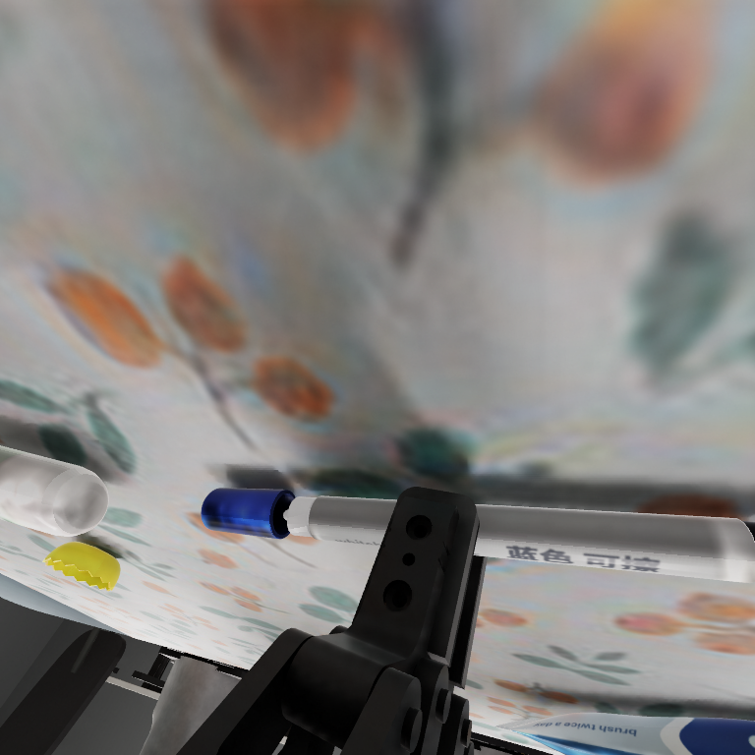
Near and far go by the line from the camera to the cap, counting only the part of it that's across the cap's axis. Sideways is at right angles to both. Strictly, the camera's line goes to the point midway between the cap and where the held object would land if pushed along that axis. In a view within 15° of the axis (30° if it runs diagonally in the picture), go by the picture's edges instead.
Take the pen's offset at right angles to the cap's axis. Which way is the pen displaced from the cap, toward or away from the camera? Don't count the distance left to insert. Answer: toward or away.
toward
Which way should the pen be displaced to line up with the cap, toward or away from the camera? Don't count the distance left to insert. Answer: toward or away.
away
